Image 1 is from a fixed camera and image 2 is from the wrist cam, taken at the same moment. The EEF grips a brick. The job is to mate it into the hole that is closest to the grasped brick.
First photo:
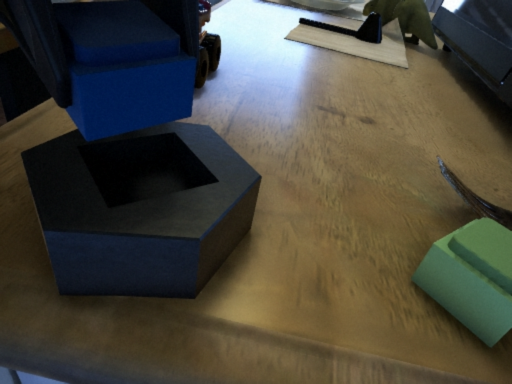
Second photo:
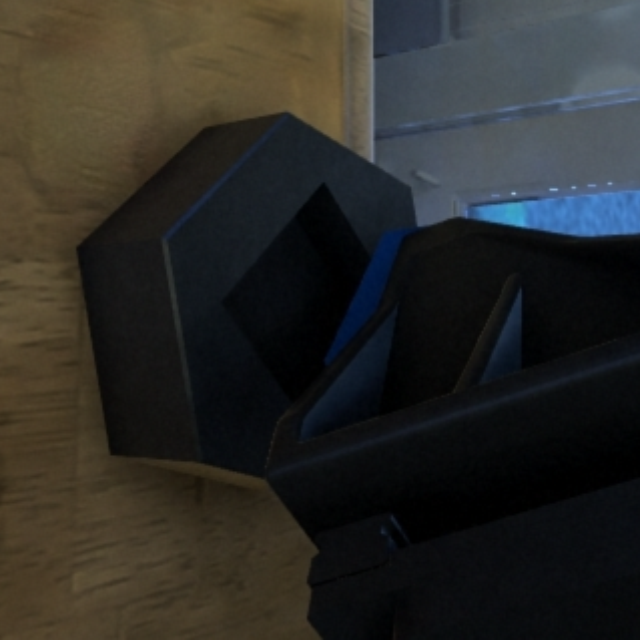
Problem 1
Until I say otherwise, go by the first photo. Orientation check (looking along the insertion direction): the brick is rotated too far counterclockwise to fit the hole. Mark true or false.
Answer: True
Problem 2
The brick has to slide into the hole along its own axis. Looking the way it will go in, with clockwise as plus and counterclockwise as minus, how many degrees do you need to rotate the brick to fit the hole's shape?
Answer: +5°
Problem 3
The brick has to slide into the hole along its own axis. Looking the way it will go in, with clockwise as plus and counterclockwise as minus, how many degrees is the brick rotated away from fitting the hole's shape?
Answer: -5°
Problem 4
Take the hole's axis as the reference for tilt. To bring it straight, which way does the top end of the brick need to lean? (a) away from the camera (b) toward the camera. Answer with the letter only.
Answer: a
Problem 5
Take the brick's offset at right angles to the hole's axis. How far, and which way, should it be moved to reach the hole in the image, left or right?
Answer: 7.5 mm right
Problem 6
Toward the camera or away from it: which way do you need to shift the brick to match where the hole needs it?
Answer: Toward
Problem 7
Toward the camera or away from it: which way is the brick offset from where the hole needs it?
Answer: Away
